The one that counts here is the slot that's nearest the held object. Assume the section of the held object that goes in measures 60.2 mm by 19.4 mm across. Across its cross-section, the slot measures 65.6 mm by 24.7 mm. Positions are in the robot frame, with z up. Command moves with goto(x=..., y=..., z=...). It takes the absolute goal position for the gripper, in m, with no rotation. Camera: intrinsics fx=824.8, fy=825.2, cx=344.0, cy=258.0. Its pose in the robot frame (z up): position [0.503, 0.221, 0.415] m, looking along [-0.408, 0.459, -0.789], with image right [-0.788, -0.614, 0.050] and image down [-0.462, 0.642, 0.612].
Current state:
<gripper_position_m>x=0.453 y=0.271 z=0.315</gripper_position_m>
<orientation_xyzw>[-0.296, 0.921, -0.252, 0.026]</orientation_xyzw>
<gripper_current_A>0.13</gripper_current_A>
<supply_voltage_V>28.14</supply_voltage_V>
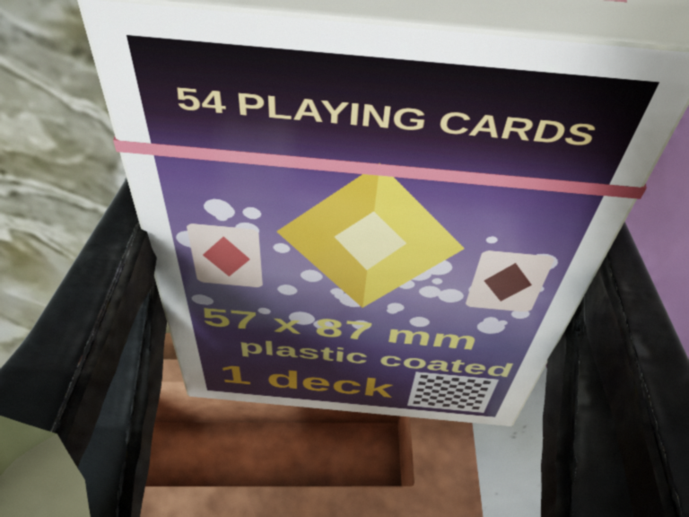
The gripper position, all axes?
x=0.453 y=0.271 z=0.315

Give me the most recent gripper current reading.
0.13 A

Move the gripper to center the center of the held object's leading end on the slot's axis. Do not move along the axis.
goto(x=0.468, y=0.281, z=0.314)
